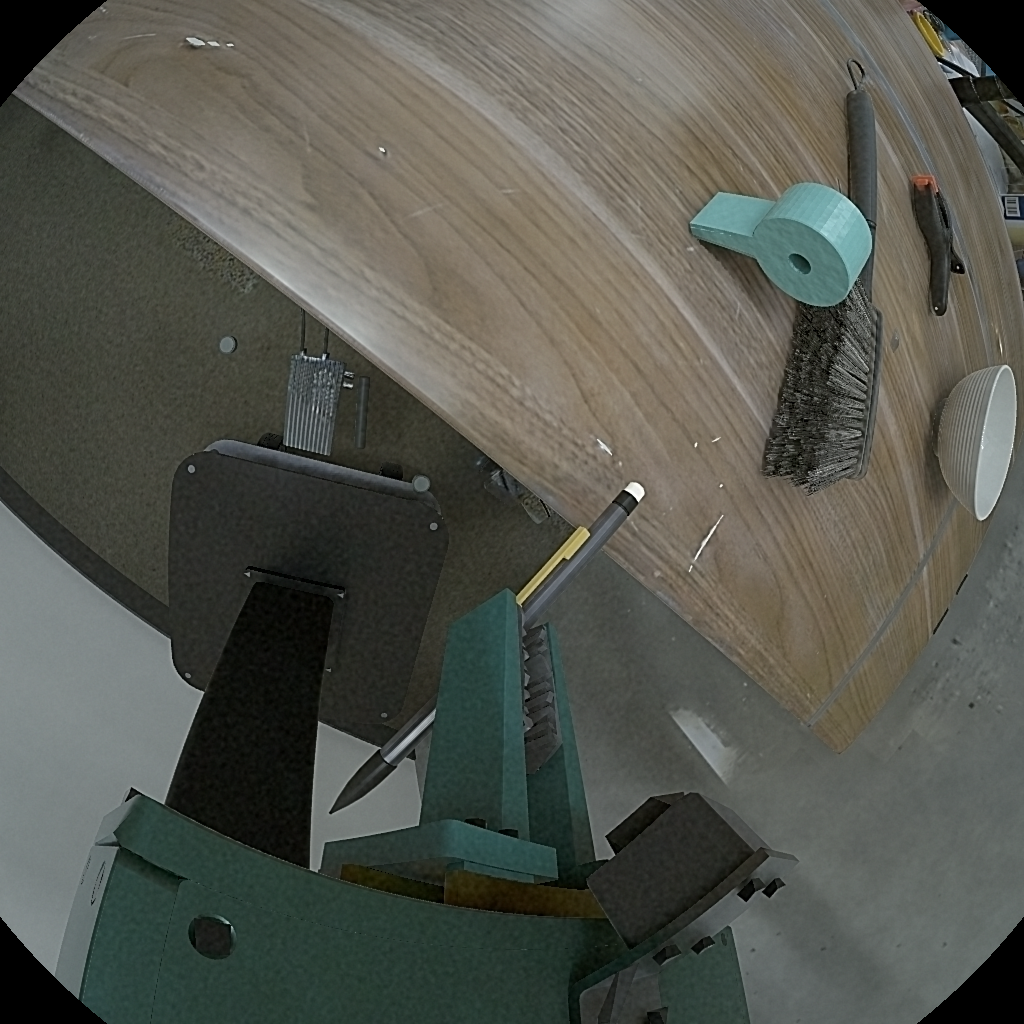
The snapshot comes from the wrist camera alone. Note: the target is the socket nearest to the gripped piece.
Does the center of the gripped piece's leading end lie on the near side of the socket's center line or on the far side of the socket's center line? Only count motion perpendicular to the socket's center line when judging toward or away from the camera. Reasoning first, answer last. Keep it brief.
Leading end at (638, 487), socket at (799, 264)
Gap along the axis ≈ 116.9 mm
Pushed straight in, it lands at (802, 269)
Its miss has a component of 2.6 px to the far side
Scale that way ≈ 1.49 px/mm
Offset = 2.6 / 1.49 = 1.7 mm
Answer: far side

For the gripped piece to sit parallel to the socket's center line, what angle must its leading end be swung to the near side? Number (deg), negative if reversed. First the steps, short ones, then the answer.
If it were straight, the gripped piece would be seen about 82° from end-on
It's seen about 66° from end-on
Its tail end leans 82 - 66 = 16° to the near side, so its leading end points to the far side
Answer: 16

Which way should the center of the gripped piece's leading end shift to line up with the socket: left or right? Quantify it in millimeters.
2.3 mm left
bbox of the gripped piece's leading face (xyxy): [631, 480, 645, 493]
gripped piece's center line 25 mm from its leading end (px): (591, 541)
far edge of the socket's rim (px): (794, 270)
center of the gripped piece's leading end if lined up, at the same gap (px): (633, 482)
